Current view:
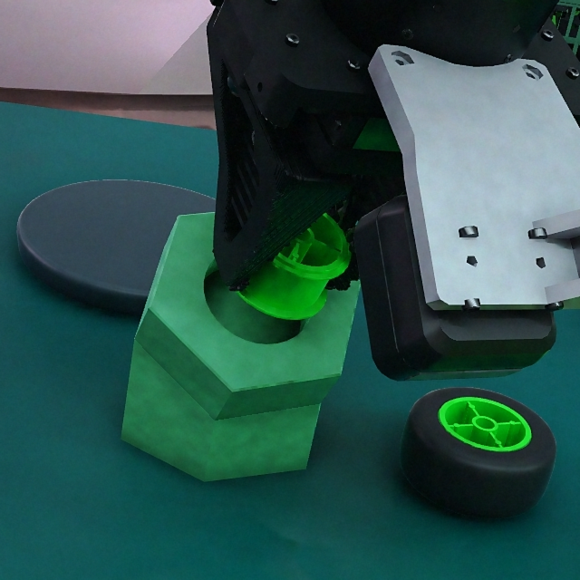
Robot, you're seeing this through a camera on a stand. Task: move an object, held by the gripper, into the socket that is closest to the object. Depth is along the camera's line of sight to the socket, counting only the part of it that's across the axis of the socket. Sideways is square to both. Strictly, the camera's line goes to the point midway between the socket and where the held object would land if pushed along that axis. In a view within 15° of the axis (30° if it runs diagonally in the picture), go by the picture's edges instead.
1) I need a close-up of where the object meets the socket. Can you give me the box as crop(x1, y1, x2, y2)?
crop(140, 140, 400, 400)
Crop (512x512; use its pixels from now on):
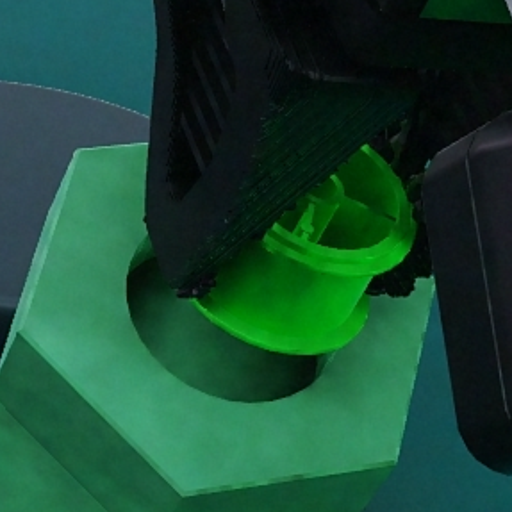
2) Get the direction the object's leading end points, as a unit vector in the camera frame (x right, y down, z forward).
[-0.39, 0.66, 0.64]
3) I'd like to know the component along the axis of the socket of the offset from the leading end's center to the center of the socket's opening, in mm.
7.3
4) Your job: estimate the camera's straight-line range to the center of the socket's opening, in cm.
43.5 cm
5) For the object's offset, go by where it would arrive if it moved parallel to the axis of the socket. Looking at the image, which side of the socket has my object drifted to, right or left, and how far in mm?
Right, 1.9 mm
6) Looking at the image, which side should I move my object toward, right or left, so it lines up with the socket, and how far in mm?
Left, 1.9 mm
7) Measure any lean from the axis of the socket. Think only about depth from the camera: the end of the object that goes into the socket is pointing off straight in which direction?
Toward the camera
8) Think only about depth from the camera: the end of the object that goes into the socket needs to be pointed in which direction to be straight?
Away from the camera
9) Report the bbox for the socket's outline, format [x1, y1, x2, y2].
[126, 207, 342, 402]
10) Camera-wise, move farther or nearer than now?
Nearer
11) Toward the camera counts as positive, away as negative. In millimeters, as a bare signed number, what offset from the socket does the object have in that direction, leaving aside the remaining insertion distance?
-1.8
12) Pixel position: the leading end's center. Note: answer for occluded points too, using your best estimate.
(263, 278)
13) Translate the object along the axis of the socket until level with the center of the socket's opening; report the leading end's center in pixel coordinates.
(250, 301)
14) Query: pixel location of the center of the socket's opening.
(235, 303)
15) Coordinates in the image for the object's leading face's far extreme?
(297, 219)
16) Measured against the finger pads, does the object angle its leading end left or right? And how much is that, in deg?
1° left
